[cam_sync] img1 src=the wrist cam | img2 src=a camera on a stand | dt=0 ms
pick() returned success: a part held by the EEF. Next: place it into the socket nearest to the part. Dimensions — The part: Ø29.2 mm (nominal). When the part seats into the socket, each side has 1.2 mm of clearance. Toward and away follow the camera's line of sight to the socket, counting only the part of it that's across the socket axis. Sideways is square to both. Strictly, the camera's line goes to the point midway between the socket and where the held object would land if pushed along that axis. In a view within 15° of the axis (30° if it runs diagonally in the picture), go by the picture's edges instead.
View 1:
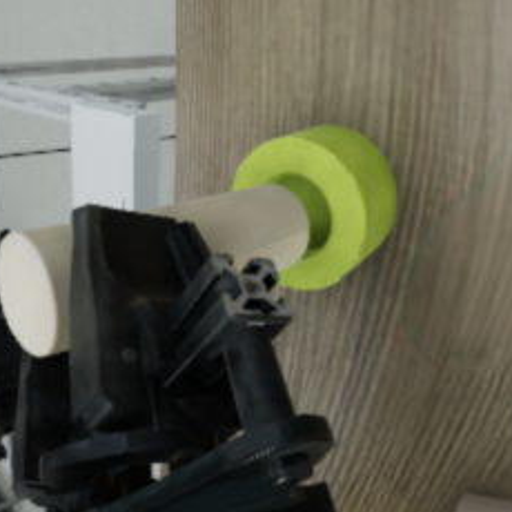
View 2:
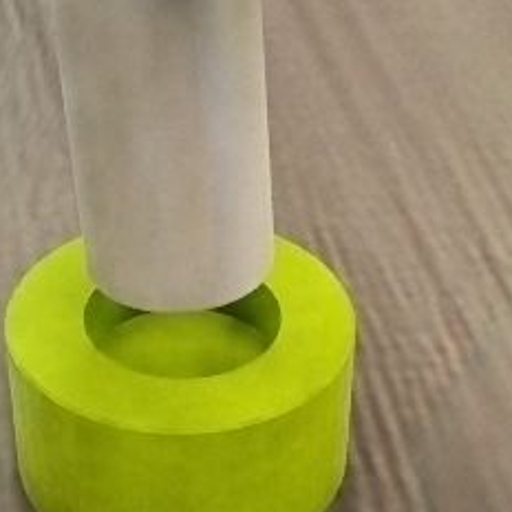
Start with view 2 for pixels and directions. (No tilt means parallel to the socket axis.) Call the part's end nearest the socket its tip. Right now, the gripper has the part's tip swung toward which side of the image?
Right
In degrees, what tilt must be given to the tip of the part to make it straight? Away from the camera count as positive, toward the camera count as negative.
+4°
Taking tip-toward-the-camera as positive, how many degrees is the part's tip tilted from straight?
4 degrees
